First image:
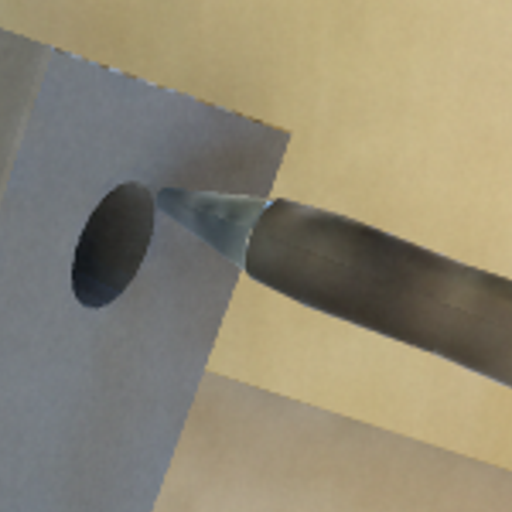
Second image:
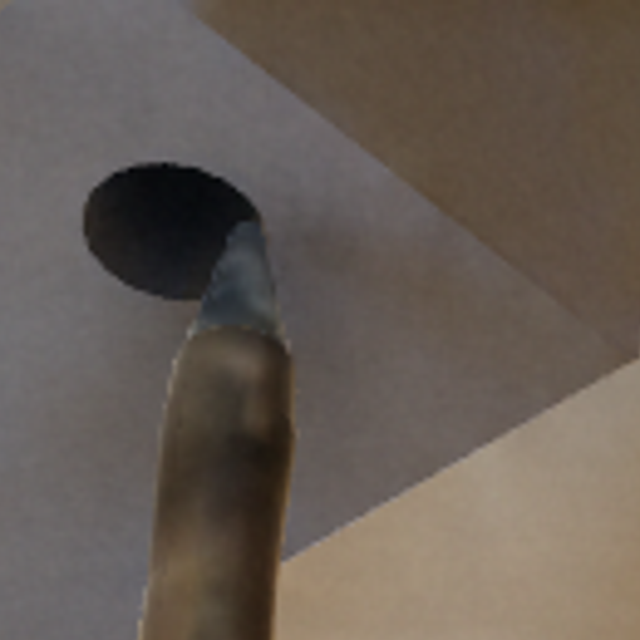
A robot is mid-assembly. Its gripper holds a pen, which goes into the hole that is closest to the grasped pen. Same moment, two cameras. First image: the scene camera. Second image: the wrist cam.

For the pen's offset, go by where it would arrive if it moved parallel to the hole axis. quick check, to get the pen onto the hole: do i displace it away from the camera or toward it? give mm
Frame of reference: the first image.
toward the camera, 2 mm
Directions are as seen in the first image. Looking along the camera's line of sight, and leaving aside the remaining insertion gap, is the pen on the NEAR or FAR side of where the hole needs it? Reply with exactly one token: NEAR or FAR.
FAR
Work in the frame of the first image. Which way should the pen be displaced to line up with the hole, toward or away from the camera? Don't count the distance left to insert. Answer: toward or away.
toward
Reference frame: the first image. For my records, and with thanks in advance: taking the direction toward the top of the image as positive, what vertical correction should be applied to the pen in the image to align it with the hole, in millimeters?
-7 mm
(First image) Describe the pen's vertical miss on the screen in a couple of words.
Too far up
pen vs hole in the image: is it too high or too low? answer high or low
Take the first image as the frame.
high
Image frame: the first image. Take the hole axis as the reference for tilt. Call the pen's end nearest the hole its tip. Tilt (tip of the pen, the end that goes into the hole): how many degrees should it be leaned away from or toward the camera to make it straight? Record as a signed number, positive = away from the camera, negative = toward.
5°
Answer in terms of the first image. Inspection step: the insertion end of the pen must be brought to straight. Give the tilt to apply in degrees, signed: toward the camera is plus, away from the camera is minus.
-5°
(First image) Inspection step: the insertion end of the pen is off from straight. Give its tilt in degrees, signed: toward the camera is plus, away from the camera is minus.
5°
